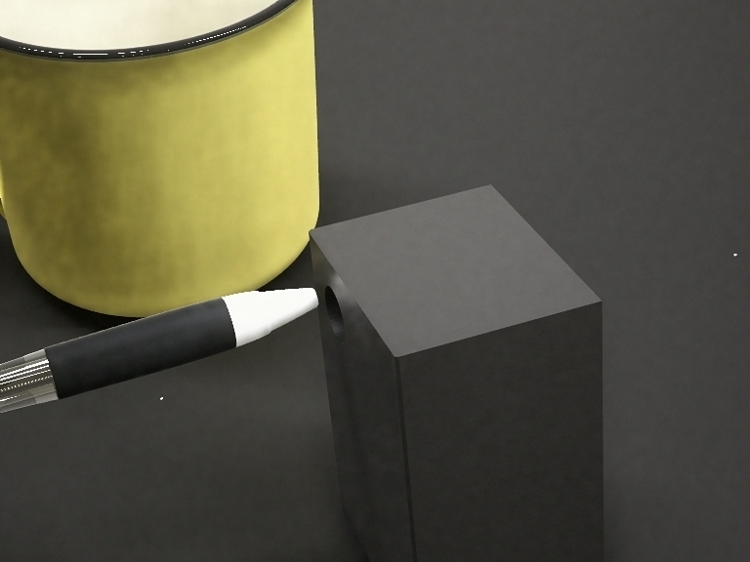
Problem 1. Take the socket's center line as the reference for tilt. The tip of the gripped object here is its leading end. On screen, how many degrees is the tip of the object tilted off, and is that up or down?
2°, up

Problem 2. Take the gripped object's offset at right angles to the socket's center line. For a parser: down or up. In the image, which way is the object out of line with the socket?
up

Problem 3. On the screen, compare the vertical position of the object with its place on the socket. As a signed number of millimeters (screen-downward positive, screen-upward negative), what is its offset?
-4.4 mm
